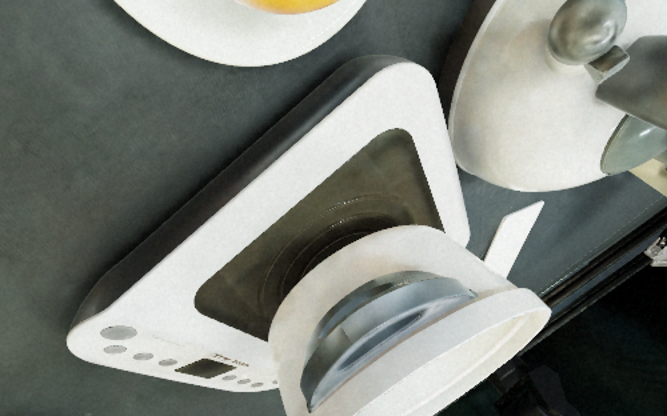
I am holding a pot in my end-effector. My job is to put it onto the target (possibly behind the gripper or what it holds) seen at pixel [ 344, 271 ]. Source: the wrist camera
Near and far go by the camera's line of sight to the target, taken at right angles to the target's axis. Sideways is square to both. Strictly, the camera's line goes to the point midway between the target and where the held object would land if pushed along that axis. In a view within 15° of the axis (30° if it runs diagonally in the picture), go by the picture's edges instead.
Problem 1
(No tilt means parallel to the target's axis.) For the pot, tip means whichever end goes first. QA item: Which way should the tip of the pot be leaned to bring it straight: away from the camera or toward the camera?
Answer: The tip should be leaned 3° away from the camera.
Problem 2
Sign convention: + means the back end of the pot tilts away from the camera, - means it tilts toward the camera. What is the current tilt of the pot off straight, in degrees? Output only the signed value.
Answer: +3
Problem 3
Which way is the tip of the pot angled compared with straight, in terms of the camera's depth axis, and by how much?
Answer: Toward the camera, 3°
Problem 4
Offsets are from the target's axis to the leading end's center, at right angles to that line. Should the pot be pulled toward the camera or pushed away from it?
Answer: pulled
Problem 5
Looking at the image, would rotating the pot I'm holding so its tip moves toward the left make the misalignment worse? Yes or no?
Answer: No
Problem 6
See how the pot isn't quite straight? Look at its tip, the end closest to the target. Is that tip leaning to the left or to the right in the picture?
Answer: Right
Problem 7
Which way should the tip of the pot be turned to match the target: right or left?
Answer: Left
